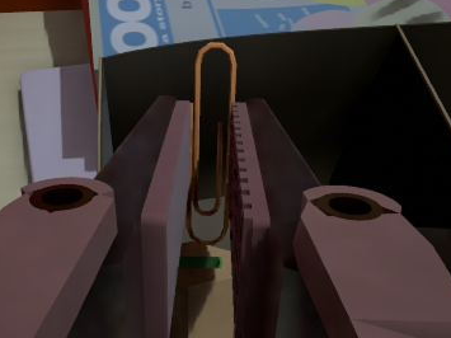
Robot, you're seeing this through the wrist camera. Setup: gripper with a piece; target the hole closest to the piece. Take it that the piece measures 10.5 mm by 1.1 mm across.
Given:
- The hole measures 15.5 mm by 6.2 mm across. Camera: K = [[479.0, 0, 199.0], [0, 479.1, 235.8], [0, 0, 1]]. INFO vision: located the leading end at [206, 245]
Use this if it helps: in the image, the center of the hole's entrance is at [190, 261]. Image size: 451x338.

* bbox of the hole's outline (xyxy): [159, 256, 220, 267]
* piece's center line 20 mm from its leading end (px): [209, 167]
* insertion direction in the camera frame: [-0.01, 0.91, 0.41]
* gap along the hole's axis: 6 mm
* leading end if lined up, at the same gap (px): [190, 239]
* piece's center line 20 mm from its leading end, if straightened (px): [208, 167]
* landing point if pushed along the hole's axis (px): [206, 267]
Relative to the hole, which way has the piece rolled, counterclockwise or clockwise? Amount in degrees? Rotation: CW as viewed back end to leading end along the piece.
1 degree clockwise
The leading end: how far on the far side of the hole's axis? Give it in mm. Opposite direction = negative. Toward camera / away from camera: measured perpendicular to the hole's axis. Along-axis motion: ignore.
-3
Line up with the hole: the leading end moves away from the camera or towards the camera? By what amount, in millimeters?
3 mm away
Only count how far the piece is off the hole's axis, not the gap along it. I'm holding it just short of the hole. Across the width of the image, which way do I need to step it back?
To the left.
